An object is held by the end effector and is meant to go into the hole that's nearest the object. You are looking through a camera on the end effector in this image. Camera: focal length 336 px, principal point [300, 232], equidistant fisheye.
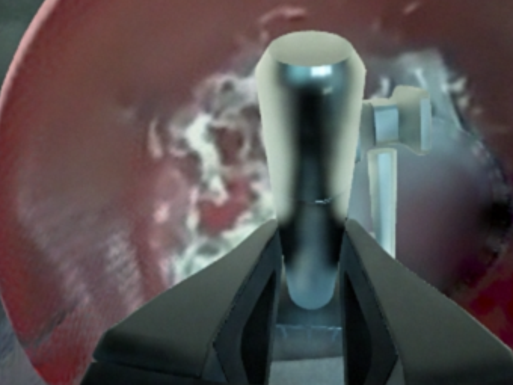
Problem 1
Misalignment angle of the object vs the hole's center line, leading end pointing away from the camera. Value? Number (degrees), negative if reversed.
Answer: 4

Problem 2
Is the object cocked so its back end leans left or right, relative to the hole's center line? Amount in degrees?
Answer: left, 1°

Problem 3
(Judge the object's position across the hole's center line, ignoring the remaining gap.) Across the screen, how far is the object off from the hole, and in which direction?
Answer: 3.6 mm to the left

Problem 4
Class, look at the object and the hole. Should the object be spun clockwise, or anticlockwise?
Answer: anticlockwise

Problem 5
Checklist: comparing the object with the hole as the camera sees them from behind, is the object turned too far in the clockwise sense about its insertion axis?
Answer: Yes
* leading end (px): [311, 317]
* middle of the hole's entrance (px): [316, 332]
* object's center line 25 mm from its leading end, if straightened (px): [312, 296]
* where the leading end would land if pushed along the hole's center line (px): [310, 331]
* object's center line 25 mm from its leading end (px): [311, 299]
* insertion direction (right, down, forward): [0.01, 0.58, 0.81]
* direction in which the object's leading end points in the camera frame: [0.03, 0.54, 0.84]
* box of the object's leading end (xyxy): [261, 291, 358, 343]
